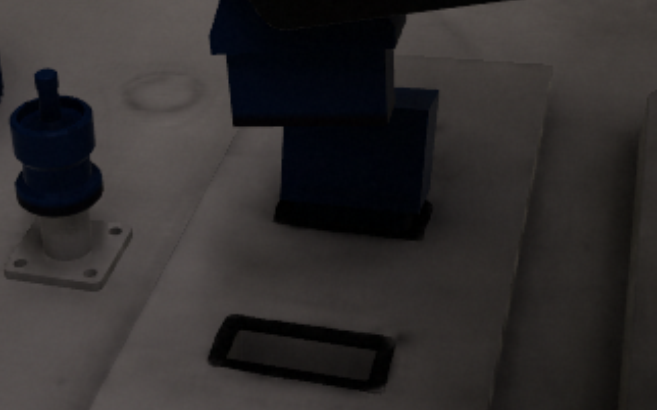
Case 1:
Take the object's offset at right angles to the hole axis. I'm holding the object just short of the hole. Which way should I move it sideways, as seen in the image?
Left.
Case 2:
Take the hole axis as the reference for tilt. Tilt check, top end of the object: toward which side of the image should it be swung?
Right
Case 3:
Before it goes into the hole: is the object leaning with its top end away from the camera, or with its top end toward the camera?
away
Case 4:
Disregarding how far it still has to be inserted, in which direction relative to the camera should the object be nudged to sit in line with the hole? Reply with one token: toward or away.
toward
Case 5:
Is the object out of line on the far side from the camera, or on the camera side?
On the far side from the camera, 3 mm.
